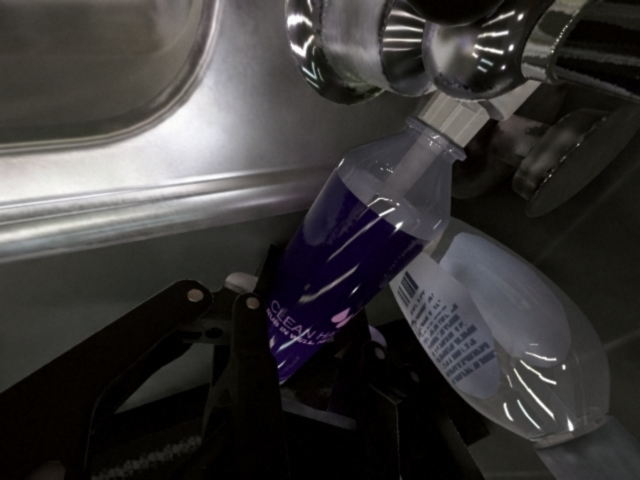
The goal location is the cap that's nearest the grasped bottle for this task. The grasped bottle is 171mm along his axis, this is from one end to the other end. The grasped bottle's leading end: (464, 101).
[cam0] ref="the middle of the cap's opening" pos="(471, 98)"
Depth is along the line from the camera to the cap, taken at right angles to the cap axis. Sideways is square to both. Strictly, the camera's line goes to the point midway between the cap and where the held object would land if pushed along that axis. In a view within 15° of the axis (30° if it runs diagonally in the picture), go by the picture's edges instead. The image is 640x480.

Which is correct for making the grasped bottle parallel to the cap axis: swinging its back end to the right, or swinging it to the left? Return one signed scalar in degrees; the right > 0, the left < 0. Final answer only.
-1
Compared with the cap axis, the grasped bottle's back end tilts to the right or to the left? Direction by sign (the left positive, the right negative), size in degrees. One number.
-1
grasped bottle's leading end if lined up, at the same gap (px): (468, 102)
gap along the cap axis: 1.2 mm
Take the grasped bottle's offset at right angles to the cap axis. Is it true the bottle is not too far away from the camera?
No
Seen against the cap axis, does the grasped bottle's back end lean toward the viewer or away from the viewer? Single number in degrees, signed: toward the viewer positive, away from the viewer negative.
1
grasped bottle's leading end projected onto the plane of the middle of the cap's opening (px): (467, 97)
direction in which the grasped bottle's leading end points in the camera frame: [0.50, -0.70, -0.51]
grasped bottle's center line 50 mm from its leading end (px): (368, 219)
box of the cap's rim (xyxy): [444, 78, 500, 117]
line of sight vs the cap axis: 80 degrees
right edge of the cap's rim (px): (499, 117)
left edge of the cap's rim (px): (444, 79)
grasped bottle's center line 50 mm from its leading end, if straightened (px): (367, 218)
